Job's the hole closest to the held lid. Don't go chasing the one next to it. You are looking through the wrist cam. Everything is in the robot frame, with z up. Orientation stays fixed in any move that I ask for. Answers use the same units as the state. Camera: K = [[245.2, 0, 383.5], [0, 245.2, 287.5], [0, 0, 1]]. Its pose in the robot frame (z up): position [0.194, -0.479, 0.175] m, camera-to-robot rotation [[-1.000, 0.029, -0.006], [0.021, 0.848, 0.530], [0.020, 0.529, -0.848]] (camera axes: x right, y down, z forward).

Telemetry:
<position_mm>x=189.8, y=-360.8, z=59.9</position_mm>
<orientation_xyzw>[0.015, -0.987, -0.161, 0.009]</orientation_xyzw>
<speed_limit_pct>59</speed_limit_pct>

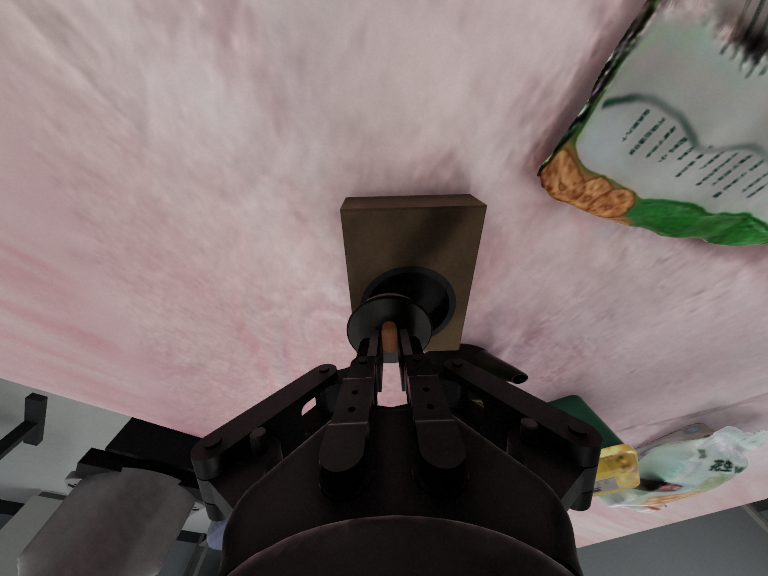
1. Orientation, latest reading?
[0.015, -0.987, -0.161, 0.009]
